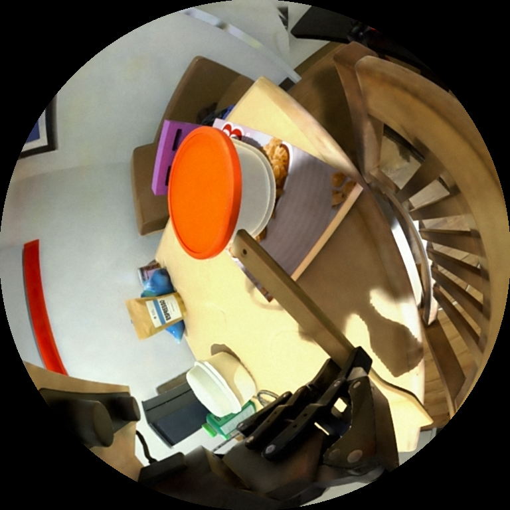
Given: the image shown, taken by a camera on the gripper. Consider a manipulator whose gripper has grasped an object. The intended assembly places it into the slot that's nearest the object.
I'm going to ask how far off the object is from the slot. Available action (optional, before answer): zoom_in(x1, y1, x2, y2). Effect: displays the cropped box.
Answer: zoom_in(130, 140, 360, 370)
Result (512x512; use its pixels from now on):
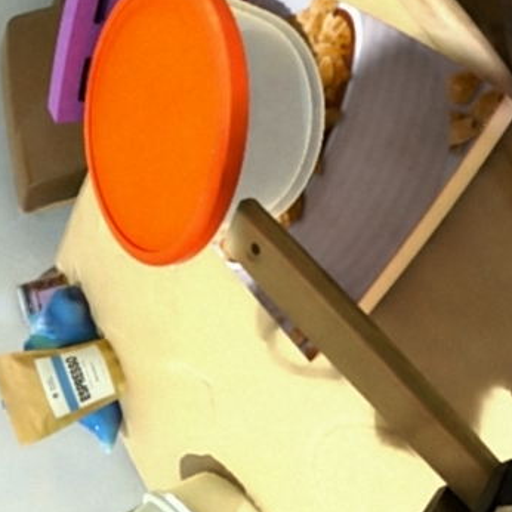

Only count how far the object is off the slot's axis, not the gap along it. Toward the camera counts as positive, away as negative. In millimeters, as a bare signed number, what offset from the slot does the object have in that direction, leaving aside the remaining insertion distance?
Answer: -5.3

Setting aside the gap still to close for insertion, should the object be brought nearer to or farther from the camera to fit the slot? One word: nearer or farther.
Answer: nearer

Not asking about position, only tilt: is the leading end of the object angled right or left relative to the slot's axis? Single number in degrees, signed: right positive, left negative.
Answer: -1

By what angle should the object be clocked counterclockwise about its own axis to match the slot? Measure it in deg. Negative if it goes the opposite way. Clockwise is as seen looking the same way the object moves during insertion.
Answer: -3

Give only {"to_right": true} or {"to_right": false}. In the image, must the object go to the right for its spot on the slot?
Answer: {"to_right": false}

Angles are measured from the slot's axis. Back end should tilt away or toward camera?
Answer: toward

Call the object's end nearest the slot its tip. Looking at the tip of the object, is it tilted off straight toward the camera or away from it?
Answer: Toward
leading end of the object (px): (235, 221)
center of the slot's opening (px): (86, 79)
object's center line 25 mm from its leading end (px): (270, 260)
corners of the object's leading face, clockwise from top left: (240, 197), (250, 194), (231, 242), (221, 245)
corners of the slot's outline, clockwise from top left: (85, 57), (97, 57), (88, 101), (77, 101)
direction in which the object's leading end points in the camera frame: [-0.63, -0.69, 0.36]
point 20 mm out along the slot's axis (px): (95, 91)
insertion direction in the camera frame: [-0.61, -0.69, 0.39]
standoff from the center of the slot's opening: 16.47 cm
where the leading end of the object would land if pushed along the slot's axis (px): (108, 70)
